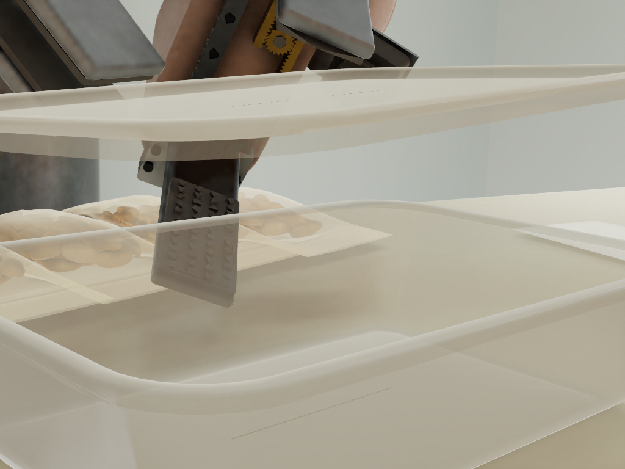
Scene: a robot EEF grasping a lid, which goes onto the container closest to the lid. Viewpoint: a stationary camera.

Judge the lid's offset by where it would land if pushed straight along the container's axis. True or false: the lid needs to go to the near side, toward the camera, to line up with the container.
False

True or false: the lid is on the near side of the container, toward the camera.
True

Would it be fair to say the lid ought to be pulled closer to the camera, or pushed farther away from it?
pushed

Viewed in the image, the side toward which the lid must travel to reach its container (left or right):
Right

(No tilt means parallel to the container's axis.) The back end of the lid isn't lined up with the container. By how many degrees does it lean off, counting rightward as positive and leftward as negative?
-4°

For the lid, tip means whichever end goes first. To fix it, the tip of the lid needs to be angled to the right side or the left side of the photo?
It needs to be angled to the left side.

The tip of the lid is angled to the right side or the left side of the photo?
It is angled to the right side.
